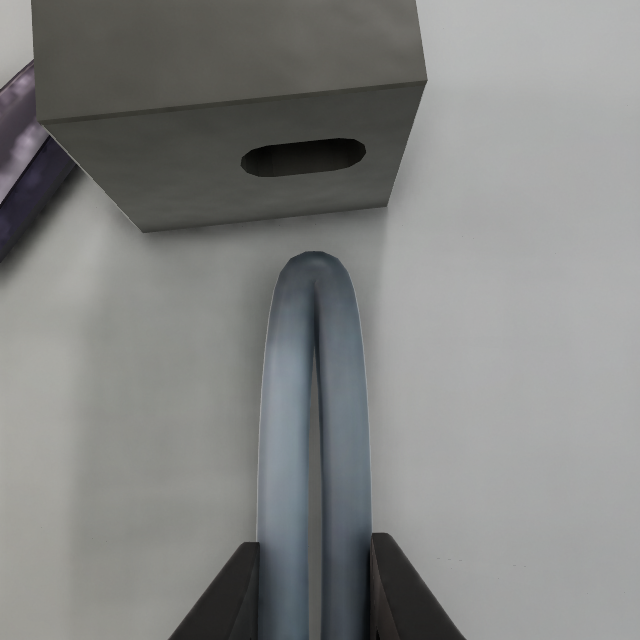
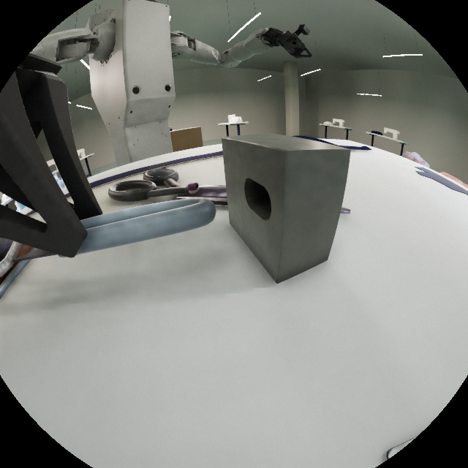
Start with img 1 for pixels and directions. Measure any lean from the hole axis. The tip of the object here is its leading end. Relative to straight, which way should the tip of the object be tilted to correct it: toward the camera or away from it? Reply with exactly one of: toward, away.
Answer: toward
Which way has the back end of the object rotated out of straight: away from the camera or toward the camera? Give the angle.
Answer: Toward the camera, 3°
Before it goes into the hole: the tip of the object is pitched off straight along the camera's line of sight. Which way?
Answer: Away from the lens
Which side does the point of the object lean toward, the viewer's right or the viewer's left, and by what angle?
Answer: The viewer's right, 6°
